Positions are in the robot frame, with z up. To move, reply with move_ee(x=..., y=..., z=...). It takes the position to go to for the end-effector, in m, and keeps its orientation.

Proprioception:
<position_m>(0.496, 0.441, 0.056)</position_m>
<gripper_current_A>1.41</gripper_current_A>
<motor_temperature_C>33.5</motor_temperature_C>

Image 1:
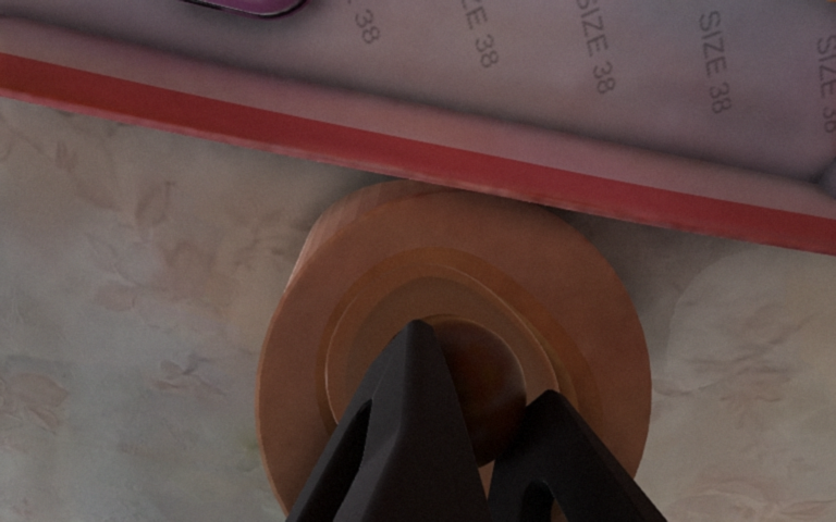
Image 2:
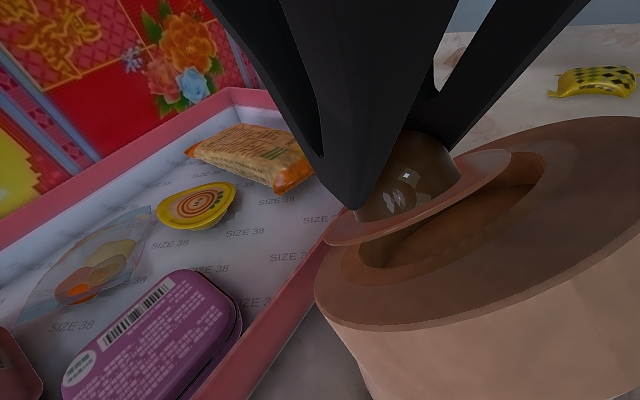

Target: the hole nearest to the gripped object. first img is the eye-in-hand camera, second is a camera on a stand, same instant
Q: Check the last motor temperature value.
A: 33.5 C
